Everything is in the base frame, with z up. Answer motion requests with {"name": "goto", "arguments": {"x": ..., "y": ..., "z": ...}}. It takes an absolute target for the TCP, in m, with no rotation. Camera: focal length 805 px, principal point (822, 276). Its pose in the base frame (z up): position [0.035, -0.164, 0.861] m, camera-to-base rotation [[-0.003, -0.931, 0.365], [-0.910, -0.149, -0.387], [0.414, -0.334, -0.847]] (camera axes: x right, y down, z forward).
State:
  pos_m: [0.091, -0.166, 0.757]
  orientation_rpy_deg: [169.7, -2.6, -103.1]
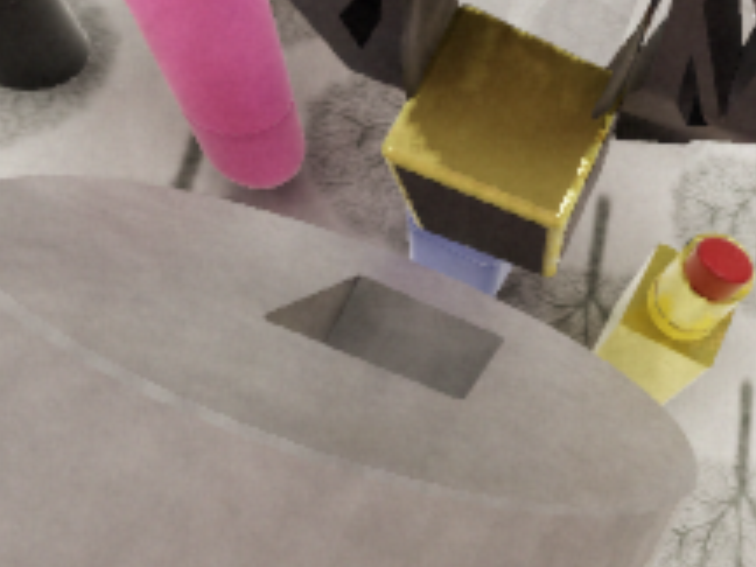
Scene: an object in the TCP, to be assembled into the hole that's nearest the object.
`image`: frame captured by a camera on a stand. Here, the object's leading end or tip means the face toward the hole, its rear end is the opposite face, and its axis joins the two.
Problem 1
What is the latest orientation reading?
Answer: [169.7, -2.6, -103.1]
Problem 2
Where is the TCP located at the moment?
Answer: [0.091, -0.166, 0.757]
